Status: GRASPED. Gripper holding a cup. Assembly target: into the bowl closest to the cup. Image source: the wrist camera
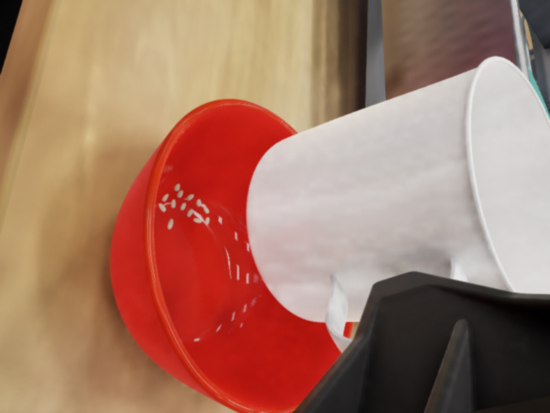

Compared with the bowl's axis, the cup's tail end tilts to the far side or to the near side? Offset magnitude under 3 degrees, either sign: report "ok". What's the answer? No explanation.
near side
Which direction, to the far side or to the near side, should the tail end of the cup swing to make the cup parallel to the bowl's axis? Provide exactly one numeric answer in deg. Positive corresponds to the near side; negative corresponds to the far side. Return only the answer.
-4
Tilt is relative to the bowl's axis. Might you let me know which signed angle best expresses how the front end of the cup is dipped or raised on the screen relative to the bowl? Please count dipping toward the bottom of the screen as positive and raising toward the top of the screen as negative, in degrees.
-2°
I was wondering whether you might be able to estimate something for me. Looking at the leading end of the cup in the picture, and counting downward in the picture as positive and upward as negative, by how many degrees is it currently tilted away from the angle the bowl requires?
-2°
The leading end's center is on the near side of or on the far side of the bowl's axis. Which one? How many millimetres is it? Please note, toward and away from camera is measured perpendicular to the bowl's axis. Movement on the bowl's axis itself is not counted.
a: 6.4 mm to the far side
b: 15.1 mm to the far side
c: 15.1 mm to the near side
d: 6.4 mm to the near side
b
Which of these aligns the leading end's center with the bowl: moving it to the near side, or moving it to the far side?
near side
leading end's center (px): [307, 229]
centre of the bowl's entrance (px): [269, 252]
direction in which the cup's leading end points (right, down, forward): [-0.73, 0.18, 0.66]
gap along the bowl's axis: 7.9 mm
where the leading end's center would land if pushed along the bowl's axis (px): [290, 233]
